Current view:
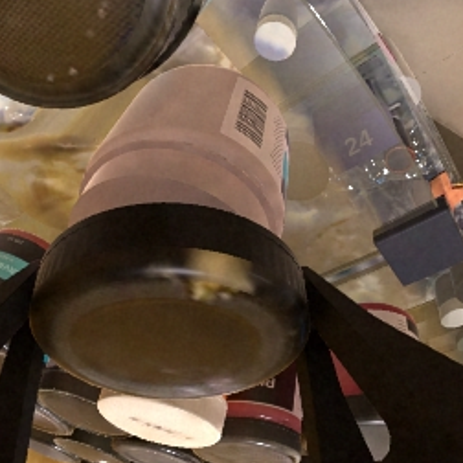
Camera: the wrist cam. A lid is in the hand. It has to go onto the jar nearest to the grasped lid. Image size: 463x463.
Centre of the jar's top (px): [162, 259]
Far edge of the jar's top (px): [145, 311]
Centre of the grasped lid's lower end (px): [170, 301]
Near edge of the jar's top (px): [186, 182]

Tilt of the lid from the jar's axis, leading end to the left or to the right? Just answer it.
Left

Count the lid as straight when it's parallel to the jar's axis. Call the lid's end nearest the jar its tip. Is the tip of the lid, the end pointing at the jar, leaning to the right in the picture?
No

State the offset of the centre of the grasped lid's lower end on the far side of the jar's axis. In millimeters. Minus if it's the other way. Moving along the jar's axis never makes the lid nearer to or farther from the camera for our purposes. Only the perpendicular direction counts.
-6.8

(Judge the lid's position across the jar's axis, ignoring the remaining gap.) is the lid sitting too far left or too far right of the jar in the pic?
too far right
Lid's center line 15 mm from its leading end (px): [168, 352]
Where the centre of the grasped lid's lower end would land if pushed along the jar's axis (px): [186, 251]
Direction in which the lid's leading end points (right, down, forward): [0.01, -0.65, 0.76]
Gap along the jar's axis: 18.3 mm
